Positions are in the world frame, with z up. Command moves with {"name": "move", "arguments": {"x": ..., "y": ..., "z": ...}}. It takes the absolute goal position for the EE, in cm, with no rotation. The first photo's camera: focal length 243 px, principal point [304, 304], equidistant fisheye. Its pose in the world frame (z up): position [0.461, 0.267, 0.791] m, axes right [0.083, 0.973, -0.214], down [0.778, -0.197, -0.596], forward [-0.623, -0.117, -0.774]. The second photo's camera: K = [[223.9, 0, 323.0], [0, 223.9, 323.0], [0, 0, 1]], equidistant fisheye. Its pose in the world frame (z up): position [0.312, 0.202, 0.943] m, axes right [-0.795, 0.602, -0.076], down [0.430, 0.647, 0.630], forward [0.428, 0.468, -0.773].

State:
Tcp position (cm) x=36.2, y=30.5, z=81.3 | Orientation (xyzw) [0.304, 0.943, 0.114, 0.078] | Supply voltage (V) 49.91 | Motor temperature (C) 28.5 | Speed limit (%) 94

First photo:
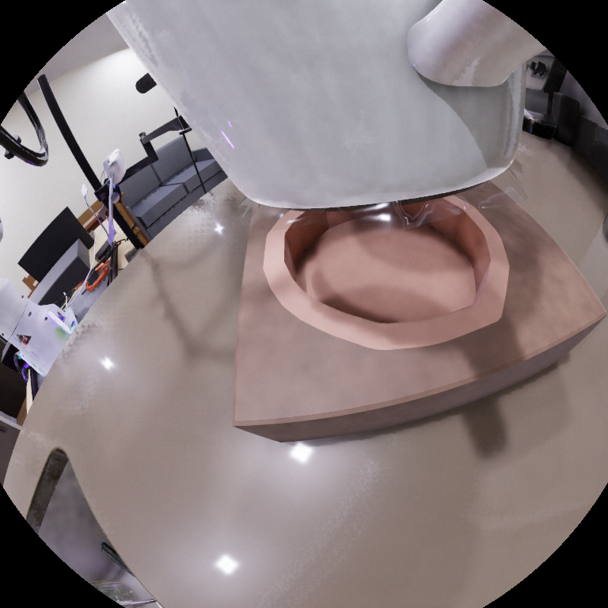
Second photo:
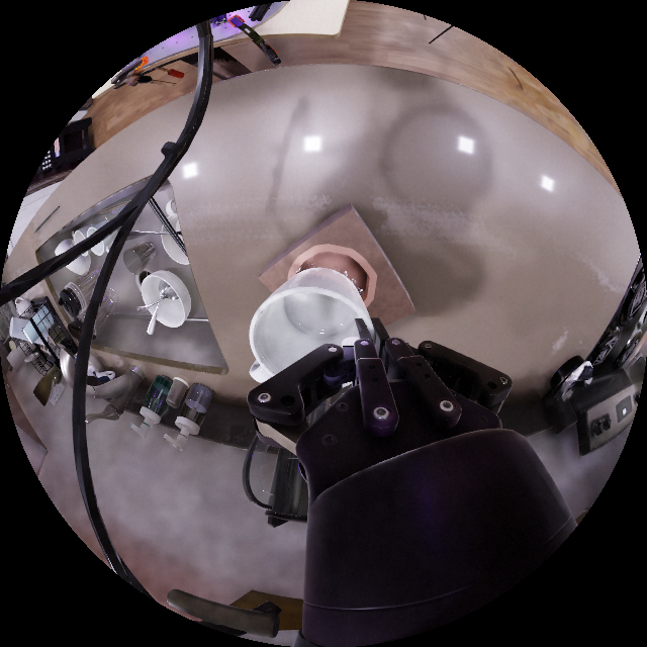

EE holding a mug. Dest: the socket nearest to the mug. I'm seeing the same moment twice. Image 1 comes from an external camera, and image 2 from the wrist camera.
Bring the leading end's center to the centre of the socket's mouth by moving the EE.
{"name": "move", "arguments": {"x": 35.6, "y": 31.1, "z": 78.0}}
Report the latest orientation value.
[0.304, 0.943, 0.114, 0.078]
